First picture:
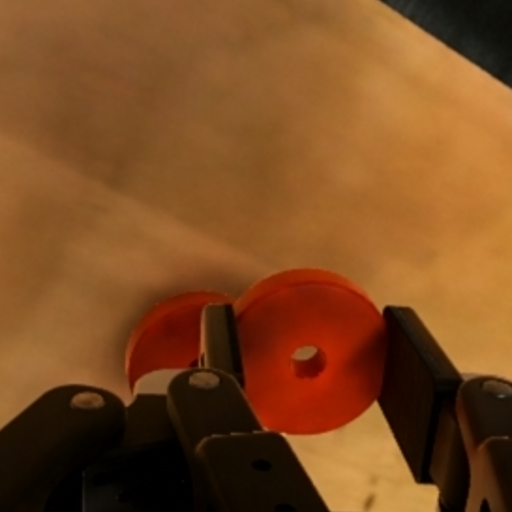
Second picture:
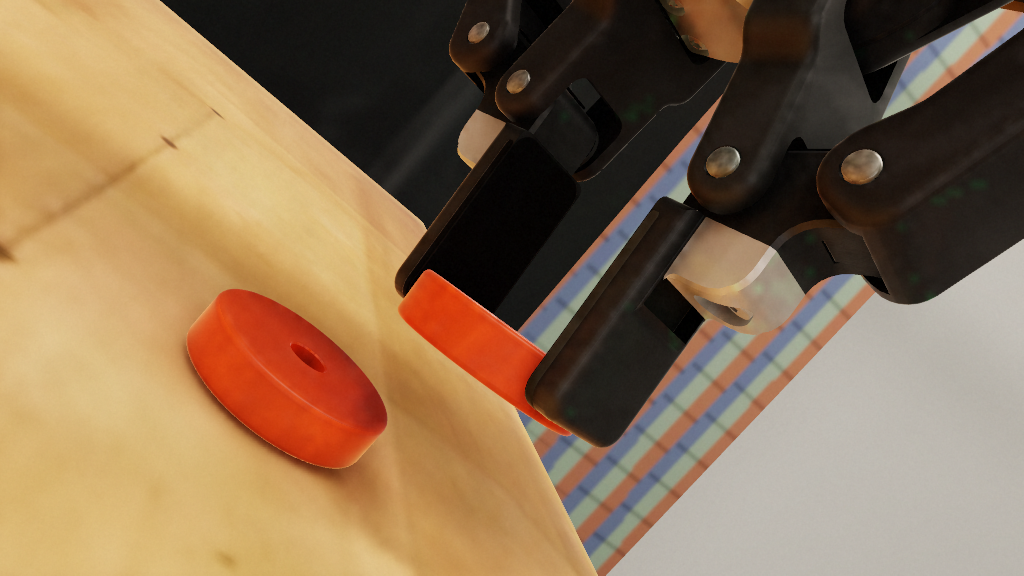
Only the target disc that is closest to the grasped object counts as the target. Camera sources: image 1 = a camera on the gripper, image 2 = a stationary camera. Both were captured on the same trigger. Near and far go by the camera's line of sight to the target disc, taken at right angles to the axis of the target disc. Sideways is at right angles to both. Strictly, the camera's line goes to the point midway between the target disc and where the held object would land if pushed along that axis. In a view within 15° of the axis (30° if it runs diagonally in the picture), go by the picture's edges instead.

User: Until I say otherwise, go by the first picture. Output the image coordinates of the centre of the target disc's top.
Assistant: x=202, y=371

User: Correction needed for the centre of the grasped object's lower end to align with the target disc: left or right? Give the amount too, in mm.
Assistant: left, 24.0 mm

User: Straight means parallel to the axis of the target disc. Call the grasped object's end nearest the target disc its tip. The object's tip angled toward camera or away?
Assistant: away

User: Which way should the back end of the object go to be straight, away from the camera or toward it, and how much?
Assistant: Away from the camera, 5 degrees.

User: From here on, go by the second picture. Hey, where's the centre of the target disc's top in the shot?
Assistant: x=308, y=356

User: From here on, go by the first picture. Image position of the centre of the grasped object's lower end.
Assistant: x=301, y=344

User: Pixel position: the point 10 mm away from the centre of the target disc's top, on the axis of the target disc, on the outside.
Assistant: x=209, y=391

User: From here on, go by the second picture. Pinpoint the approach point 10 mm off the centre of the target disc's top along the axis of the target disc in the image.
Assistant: x=345, y=315

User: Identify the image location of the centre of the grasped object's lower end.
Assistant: x=482, y=373

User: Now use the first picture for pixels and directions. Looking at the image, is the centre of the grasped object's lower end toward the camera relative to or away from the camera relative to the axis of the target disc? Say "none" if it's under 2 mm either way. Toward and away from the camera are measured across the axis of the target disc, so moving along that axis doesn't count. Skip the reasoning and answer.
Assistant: toward

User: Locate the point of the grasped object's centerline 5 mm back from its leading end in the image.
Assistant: x=305, y=354

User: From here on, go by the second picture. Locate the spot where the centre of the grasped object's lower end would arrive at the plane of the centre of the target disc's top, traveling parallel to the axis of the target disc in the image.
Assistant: x=411, y=451

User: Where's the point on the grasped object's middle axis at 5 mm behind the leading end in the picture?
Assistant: x=499, y=349

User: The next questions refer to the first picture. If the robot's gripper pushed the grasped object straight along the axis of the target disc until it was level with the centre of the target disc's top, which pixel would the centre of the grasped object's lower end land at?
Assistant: x=279, y=311
